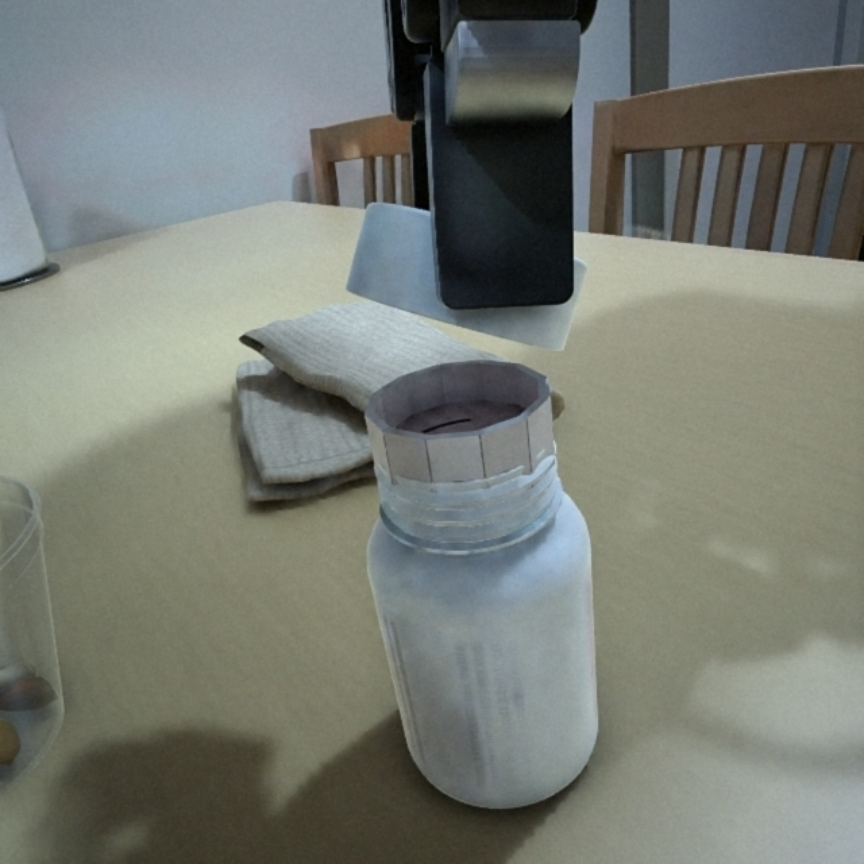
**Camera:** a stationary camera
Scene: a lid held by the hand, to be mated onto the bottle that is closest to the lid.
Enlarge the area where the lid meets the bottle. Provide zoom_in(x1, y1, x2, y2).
zoom_in(370, 160, 730, 520)
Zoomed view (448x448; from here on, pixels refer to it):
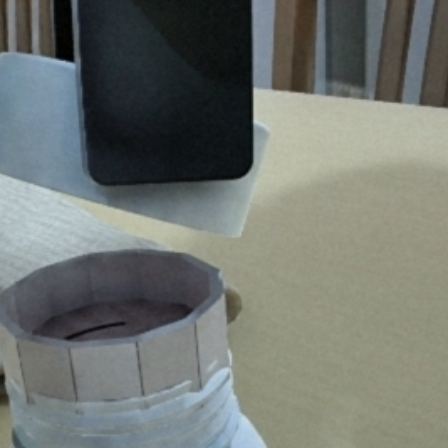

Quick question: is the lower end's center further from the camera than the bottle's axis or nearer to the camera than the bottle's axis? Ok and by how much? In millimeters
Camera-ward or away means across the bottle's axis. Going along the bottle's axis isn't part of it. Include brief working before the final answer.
Lower end at (105, 199), bottle at (108, 292)
Gap along the axis ≈ 15.0 mm
Pushed straight on, it lands at (116, 285)
Its miss has a component of 5.5 px further from the camera
Scale that way ≈ 2.43 px/mm
Offset = 5.5 / 2.43 = 2.3 mm
So: 2.3 mm further

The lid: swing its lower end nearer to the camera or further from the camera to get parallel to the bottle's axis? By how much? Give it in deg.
15° further

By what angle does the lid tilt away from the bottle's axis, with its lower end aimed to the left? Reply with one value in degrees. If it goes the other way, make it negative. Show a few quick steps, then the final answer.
Lower end at (105, 199)
10 mm back along its center line: (122, 136)
If it were straight, that would be at (96, 136)
The difference has a component of 25.6 px to the right
At about 6.45 px/mm, that's 25.6 / 6.45 = 4.0 mm
Its top leans asin(4.0 / 10) = 24° that way, so its lower end points to the left
So: 24
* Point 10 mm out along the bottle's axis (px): (100, 235)
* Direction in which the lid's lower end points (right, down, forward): [-0.27, 0.94, 0.20]
